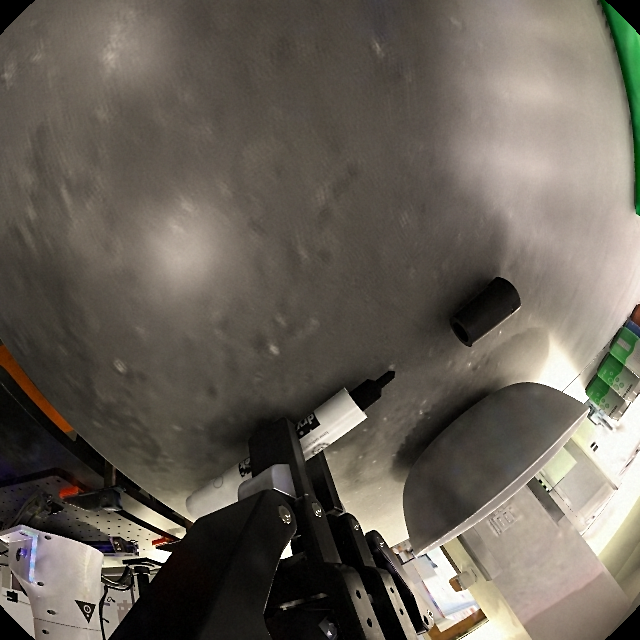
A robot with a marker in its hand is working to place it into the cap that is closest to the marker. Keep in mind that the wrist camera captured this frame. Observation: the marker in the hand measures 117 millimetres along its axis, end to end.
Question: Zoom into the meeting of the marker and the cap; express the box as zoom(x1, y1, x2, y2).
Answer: zoom(280, 240, 490, 450)
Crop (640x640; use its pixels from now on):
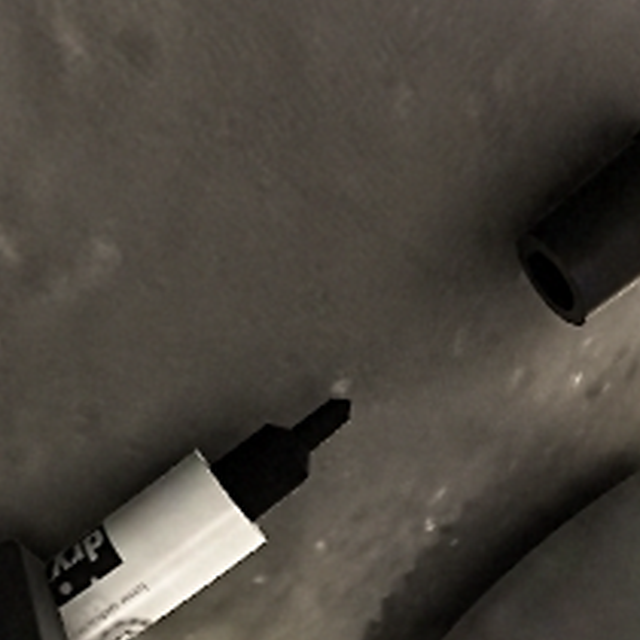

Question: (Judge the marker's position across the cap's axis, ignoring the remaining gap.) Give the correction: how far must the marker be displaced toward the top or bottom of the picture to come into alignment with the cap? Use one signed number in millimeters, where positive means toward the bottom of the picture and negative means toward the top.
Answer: +3.0 mm

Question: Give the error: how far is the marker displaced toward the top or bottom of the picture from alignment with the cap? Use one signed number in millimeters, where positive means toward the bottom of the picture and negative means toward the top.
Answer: -3.0 mm

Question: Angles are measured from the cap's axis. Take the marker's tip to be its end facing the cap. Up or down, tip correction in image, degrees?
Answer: Down 4.7°

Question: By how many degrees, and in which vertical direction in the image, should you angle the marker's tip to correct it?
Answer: 4.7° down

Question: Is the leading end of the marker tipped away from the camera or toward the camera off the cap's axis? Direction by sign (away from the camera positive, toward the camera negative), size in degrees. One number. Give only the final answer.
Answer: 0.7

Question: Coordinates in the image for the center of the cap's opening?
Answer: (550, 280)

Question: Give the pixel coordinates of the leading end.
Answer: (351, 399)

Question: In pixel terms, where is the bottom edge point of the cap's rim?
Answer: (571, 310)

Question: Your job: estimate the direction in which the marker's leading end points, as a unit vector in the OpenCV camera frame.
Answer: [0.79, -0.61, 0.03]

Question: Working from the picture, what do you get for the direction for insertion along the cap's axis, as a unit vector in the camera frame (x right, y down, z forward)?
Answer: [0.83, -0.55, -0.01]

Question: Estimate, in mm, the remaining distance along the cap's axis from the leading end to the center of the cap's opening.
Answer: 34.2 mm

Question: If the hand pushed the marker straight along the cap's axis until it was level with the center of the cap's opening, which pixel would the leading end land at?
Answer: (542, 261)

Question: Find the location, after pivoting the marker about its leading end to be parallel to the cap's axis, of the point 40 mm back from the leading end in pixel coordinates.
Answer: (108, 557)

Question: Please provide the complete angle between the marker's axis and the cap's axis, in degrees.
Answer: 4.7°
